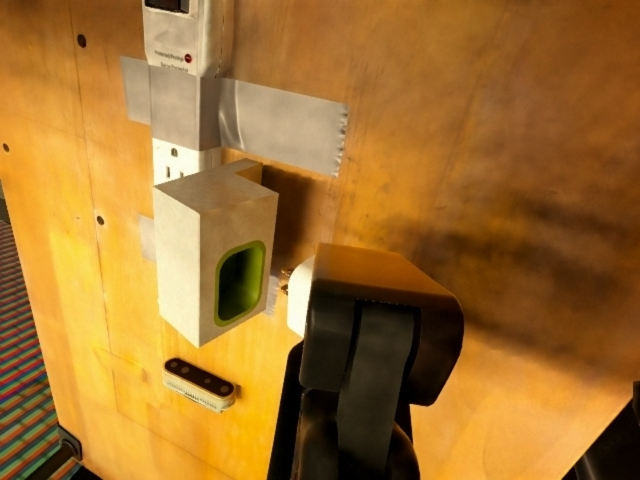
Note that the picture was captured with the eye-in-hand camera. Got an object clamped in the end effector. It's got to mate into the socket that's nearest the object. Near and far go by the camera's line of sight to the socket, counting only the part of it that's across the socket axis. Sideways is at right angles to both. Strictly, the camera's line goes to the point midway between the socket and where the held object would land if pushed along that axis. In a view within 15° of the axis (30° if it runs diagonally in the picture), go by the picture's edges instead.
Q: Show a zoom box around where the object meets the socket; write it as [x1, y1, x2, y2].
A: [140, 120, 400, 380]
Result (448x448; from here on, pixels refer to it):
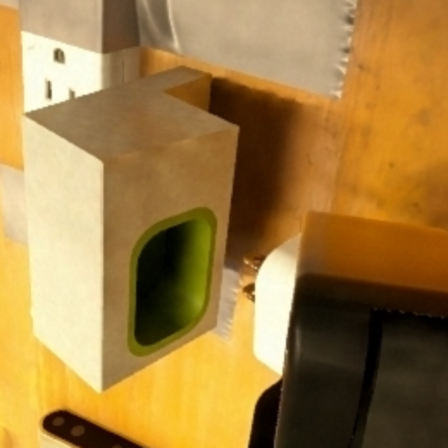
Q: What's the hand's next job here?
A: Twist the object 8° clockwise, as seen from its back end. Shift the object 0.0160 m toward the bottom of the picture and 0.0098 m further from the camera. Then slide it straight in.
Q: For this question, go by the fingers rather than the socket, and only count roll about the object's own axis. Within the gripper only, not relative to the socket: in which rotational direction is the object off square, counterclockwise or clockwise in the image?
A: Counterclockwise
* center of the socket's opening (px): (173, 282)
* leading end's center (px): (246, 271)
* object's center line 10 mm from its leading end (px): (270, 286)
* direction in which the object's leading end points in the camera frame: [-0.77, -0.39, 0.50]
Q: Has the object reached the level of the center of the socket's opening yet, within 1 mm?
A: no
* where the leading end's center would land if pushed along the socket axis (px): (185, 234)
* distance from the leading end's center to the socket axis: 0.0187 m
